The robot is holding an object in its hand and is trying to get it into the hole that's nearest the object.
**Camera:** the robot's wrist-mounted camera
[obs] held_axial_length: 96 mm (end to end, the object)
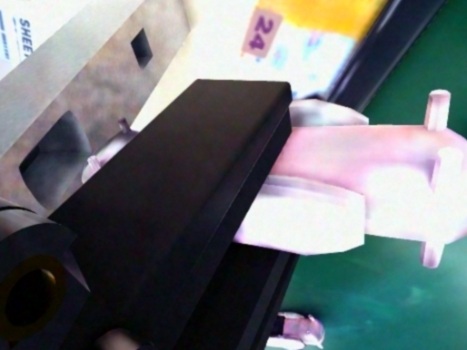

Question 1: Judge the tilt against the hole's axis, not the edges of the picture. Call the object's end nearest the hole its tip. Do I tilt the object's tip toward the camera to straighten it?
Yes.
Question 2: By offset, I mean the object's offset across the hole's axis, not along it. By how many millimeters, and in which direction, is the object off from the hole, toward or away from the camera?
1.5 mm away from the camera
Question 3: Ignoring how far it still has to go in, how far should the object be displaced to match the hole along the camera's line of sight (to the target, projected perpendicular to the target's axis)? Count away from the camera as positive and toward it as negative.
-1.5 mm
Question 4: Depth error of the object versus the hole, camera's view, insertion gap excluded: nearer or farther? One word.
farther
